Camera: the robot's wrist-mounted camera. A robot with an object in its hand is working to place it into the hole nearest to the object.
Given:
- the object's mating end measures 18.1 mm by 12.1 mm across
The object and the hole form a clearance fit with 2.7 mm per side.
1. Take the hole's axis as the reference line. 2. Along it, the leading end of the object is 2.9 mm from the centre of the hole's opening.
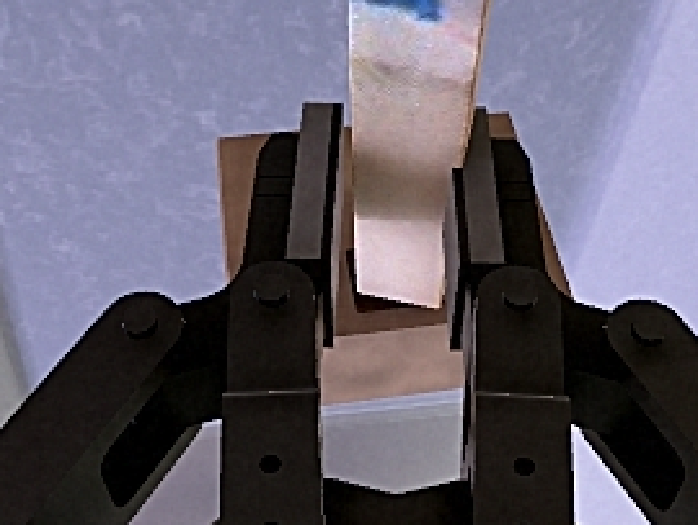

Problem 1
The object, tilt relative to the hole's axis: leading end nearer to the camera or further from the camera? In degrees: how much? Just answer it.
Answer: Further, 14.4°

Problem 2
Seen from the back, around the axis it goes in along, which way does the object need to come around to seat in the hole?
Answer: Counterclockwise

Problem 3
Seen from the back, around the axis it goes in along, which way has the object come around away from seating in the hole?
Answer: Clockwise

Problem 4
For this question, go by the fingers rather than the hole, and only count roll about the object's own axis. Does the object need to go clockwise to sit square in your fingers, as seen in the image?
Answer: No

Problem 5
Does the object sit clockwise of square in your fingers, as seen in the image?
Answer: Yes

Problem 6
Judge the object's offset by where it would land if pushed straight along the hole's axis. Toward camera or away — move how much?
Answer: 2.9 mm away from the camera.
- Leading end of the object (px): (403,276)
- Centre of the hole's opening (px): (404,274)
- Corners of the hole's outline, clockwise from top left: (344,249), (449,238), (466,300), (356,313)
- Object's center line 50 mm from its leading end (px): (413,154)
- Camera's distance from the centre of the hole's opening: 22.5 cm
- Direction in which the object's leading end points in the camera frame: [-0.08, 0.45, 0.89]
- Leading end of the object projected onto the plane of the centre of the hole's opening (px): (403,285)
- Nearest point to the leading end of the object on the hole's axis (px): (404,266)
